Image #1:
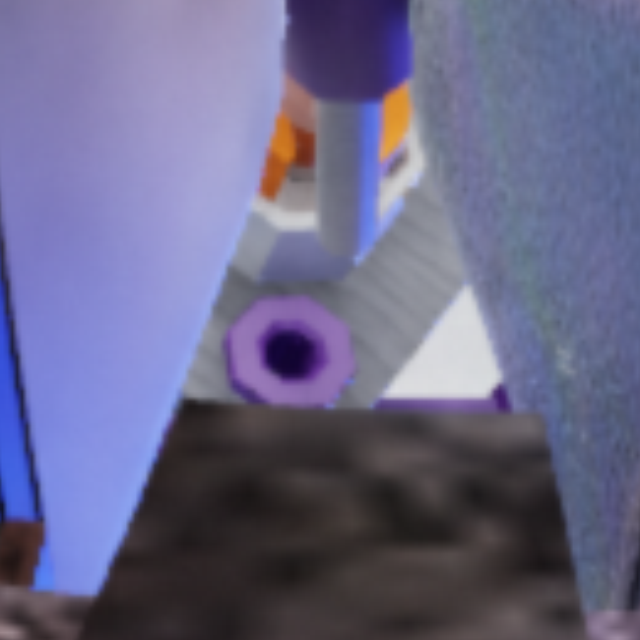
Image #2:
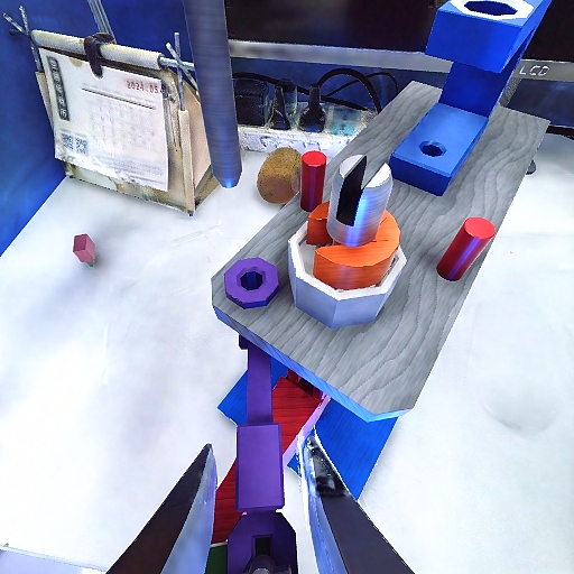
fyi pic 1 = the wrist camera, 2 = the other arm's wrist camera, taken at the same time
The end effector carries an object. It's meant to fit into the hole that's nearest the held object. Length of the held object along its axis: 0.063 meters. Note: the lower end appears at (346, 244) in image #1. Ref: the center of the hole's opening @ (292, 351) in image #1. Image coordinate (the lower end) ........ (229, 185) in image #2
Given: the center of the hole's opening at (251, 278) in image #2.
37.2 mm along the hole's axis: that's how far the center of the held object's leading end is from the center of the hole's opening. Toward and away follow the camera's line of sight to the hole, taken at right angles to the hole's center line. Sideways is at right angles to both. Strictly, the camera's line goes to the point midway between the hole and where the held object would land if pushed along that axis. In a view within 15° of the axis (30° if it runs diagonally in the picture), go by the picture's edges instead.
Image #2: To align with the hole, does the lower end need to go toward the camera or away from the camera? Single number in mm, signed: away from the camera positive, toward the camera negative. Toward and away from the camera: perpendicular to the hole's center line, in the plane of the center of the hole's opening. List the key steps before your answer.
Image #2: lower end at (229, 185), hole at (251, 278)
Image #1: lower end at (346, 244), hole at (292, 351)
Let g be the gap along the axis, d the offset away from image #2's camera, and s the offset to the right in image #2
s ≈ -1.1 mm
In image #2 it looks 23.2 mm out along the axis: 0.58 g + 0.82 d + 0.01 s = 23.2
In image #1 it looks 14.5 mm out along the axis: 0.44 g - 0.57 d + 0.69 s = 14.5
Solving: g = 37.2 mm, d = 2.0 mm
Answer: -2.0

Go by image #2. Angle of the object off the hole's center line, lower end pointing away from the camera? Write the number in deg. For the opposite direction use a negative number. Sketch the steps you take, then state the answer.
If it were straight, the object would be seen about 52° from end-on
It's seen about 65° from end-on
Its top leans 65 - 52 = 13° away from the camera, so its lower end points toward the camera
Answer: -13

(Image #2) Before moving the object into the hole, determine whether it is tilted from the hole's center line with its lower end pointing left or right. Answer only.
left
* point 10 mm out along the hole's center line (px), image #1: (309, 324)
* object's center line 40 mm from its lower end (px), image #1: (349, 54)
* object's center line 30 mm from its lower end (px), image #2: (206, 25)
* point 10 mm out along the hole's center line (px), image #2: (247, 260)
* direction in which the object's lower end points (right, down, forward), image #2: [0.01, 0.73, 0.68]
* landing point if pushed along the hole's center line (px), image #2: (246, 274)
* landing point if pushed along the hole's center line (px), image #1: (279, 359)

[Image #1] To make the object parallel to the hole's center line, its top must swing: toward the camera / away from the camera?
away

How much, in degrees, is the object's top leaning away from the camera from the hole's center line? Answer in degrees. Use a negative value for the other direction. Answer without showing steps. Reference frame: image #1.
-7
